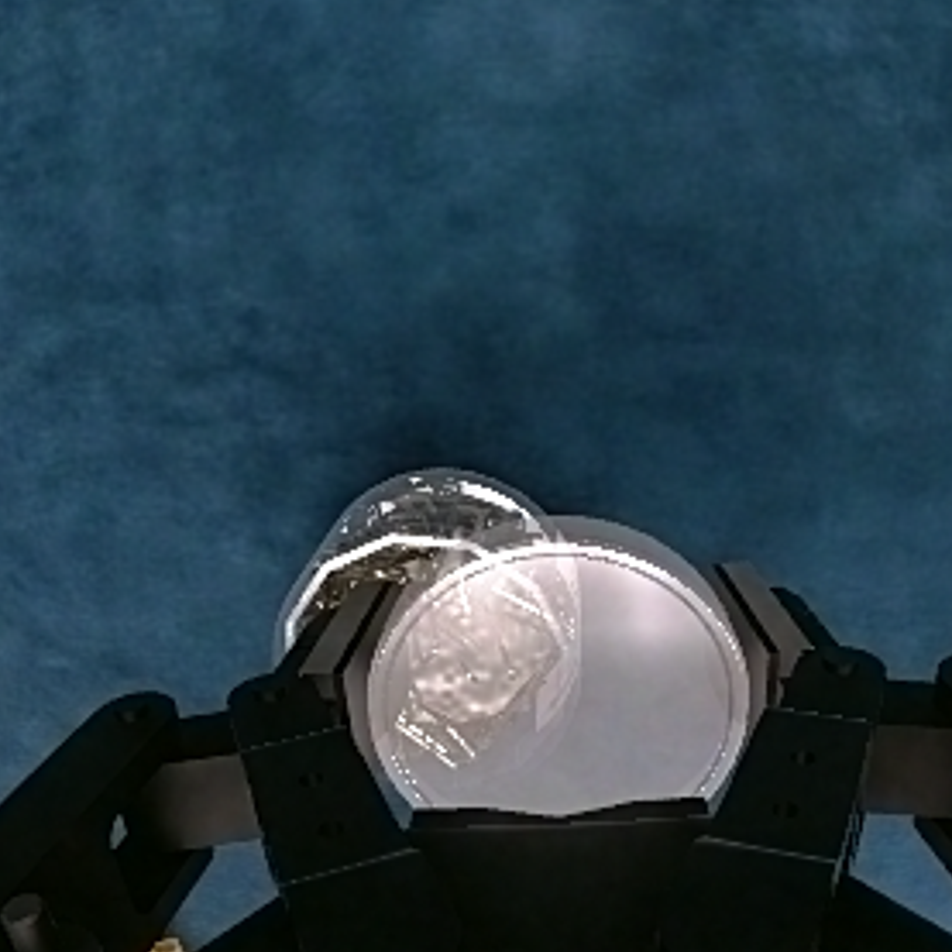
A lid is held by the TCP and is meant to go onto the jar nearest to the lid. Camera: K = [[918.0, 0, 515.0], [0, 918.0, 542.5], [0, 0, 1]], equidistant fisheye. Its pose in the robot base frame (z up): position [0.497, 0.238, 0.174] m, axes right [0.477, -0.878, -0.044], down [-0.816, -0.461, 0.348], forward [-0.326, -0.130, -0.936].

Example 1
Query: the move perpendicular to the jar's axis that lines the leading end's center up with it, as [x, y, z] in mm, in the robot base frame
[-15.1, 17.9, 0.0]

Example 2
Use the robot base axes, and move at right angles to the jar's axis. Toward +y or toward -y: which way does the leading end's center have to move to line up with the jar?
+y

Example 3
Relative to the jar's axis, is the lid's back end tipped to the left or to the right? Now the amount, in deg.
right, 1°

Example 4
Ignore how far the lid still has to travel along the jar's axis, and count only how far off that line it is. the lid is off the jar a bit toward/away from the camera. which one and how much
toward, 7.8 mm

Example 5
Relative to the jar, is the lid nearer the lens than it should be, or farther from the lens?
Nearer

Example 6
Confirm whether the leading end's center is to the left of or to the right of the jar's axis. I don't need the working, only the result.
right

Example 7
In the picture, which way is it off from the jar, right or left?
right

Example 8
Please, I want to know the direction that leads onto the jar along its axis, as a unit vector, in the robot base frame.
[0.00, 0.00, -1.00]

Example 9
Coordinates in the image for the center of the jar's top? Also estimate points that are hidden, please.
(424, 671)

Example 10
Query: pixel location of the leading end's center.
(557, 689)

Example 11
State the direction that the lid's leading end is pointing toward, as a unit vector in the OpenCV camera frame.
[0.03, -0.35, 0.94]

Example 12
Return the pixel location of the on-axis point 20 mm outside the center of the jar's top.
(407, 732)

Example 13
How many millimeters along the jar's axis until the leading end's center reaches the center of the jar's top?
13.5 mm

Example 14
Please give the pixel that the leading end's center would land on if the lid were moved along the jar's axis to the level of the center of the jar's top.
(558, 650)

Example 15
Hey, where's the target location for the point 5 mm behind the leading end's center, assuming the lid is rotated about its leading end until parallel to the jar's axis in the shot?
(557, 705)
